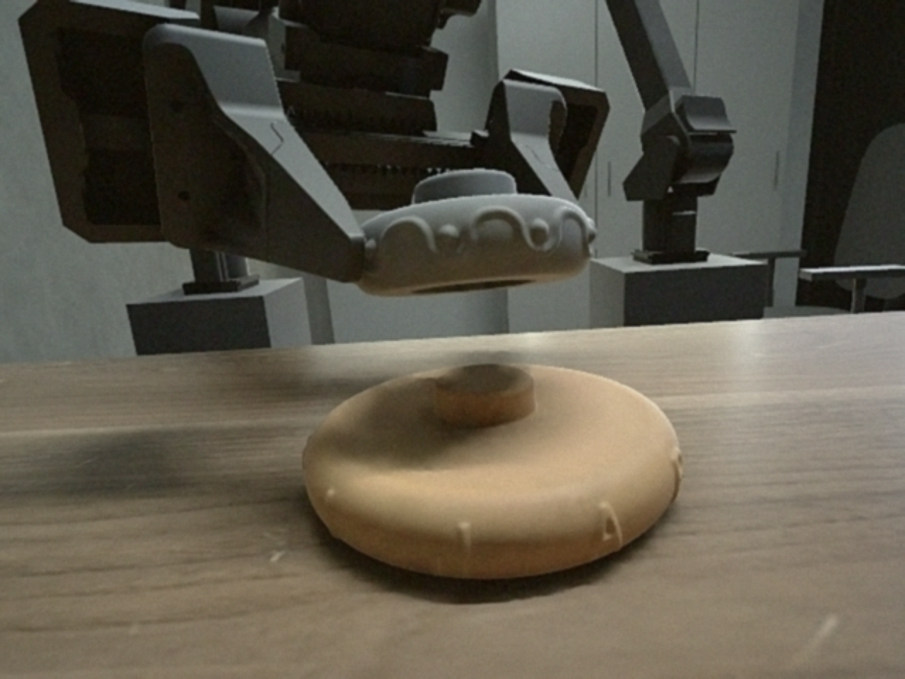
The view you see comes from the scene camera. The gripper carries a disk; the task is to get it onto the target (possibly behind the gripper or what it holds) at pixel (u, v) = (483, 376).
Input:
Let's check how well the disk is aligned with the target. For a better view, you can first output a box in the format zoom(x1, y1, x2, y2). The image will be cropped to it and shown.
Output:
zoom(270, 120, 590, 440)
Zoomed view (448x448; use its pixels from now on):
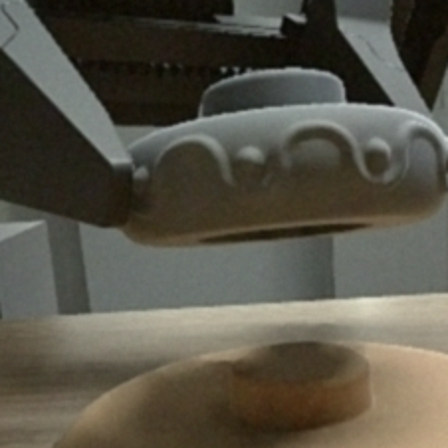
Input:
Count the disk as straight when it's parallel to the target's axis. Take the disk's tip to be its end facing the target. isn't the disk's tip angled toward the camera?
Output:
yes
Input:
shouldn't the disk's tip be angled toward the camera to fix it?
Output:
no
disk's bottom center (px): [284, 233]
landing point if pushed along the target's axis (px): [291, 353]
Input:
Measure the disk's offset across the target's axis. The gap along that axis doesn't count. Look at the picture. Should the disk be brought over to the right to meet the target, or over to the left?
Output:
right
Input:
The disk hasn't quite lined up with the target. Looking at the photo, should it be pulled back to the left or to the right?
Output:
It should be pulled back to the right.
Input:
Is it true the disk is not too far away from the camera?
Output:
No
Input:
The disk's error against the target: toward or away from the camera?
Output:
Away
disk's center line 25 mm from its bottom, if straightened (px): [276, 90]
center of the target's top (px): [298, 359]
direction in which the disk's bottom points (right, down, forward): [0.09, 1.00, 0.04]
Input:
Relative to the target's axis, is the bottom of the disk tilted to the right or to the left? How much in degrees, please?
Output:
right, 2.0 degrees
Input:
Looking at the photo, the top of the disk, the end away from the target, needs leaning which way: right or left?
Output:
right
